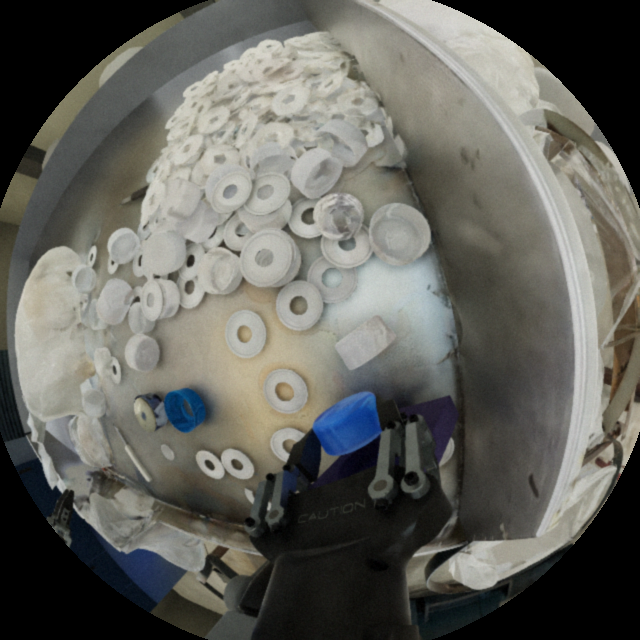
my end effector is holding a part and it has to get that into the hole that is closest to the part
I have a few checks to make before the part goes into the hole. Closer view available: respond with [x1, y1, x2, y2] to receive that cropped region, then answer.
[310, 390, 440, 520]
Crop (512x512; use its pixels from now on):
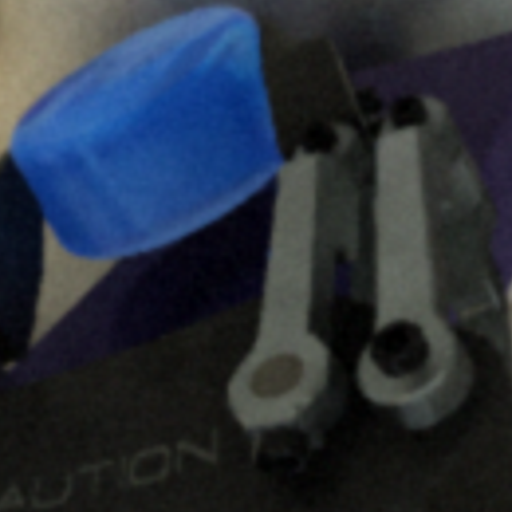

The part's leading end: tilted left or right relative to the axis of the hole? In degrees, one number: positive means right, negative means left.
-1

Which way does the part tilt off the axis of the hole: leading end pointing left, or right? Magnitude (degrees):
left, 1°

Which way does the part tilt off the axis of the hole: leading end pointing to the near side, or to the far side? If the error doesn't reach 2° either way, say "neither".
neither

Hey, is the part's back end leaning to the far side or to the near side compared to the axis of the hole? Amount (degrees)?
0°

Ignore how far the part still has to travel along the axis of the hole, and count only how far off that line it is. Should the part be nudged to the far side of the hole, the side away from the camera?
No

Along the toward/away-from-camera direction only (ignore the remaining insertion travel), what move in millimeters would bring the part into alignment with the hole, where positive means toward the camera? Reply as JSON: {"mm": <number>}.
{"mm": 19.1}
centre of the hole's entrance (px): [243, 276]
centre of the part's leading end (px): [182, 171]
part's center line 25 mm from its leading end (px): [124, 73]
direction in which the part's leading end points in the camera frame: [0.50, 0.86, -0.11]
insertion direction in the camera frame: [0.51, 0.85, -0.10]
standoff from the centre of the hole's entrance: 18.7 mm
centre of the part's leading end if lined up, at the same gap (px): [197, 206]
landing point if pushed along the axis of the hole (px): [225, 236]
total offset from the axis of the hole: 19.2 mm
